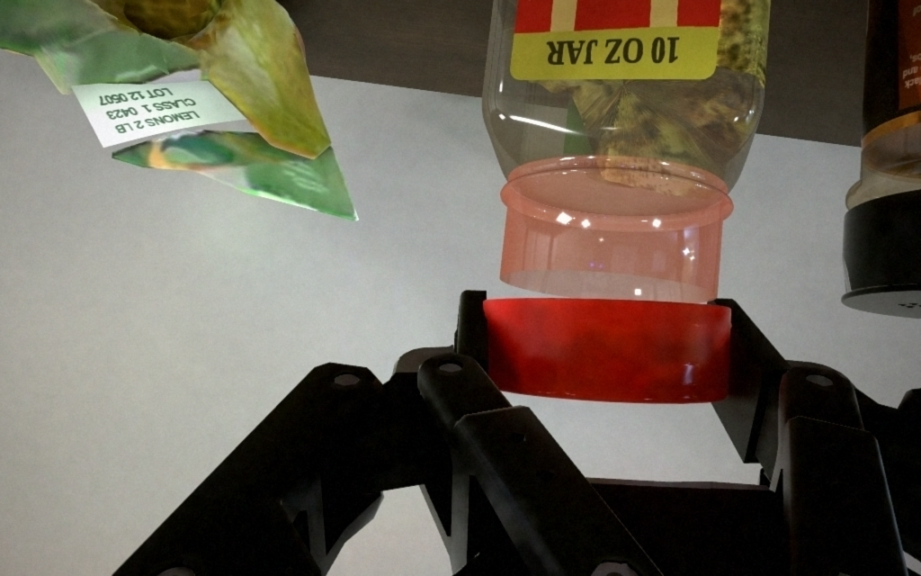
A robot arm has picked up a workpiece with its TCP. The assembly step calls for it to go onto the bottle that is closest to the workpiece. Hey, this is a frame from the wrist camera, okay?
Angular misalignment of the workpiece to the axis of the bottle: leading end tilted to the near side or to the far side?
Near side
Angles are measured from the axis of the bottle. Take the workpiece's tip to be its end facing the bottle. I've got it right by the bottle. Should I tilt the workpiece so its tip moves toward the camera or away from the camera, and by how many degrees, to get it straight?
Tip away from the camera, 4°
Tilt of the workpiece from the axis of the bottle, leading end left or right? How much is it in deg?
Left, 4°
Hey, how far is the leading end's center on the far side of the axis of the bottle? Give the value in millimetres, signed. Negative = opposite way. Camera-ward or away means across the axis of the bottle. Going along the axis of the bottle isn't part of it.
3
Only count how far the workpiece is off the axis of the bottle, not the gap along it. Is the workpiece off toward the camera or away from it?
away
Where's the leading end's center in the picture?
[602, 304]
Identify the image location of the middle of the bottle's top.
[611, 209]
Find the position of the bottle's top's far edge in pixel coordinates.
[609, 233]
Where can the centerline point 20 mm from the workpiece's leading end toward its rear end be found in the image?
[600, 392]
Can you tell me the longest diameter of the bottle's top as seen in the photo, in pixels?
234 px
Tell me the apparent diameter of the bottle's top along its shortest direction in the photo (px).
58 px
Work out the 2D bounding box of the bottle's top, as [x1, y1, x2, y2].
[499, 175, 733, 234]
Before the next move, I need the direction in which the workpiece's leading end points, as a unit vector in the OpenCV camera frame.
[0.04, -1.00, 0.06]
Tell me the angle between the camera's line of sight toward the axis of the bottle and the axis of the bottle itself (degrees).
76°
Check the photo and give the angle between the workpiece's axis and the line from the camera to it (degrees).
88°
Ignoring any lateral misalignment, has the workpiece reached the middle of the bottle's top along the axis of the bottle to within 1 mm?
No
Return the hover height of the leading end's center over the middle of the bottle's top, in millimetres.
22 mm
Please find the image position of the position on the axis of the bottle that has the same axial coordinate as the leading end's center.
[603, 303]
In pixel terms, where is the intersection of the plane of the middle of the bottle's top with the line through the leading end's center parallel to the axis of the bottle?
[610, 212]
